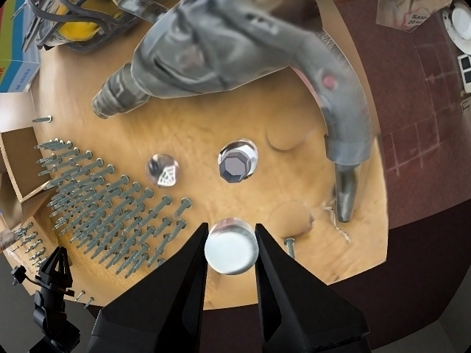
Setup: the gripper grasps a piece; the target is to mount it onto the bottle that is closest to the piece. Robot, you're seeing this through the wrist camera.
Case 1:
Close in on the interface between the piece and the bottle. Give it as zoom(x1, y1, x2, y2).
zoom(150, 140, 330, 320)
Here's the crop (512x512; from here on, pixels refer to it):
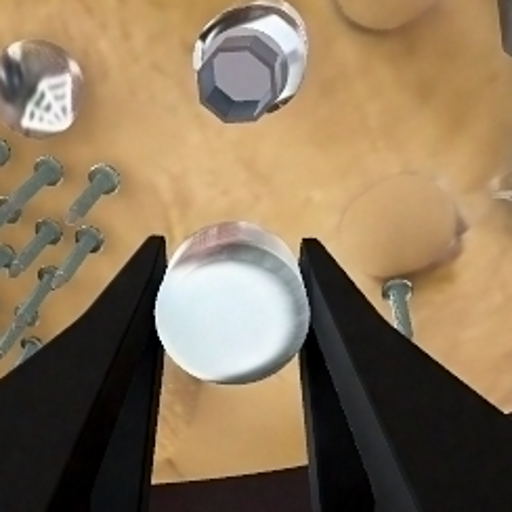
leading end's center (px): (233, 286)
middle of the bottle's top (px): (236, 85)
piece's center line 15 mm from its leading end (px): (232, 311)
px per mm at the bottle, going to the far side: 3.7
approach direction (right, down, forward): [0.13, -0.29, 0.95]
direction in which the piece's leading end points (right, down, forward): [0.00, 0.03, 1.00]
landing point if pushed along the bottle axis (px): (257, 189)
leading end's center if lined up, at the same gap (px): (200, 150)
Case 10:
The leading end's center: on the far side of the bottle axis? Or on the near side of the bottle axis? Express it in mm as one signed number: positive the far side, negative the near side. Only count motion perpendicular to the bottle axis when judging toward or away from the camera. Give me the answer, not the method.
+25.8
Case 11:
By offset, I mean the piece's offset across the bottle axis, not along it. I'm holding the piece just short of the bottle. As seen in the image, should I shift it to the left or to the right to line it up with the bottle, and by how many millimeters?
To the left, 14.4 mm
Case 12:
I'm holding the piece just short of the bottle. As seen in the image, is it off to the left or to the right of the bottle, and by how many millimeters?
To the right, 14.4 mm
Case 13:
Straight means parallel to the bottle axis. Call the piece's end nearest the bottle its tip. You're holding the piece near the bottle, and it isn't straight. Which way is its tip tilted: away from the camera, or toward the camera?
away
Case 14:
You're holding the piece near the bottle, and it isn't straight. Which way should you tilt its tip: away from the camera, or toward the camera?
toward
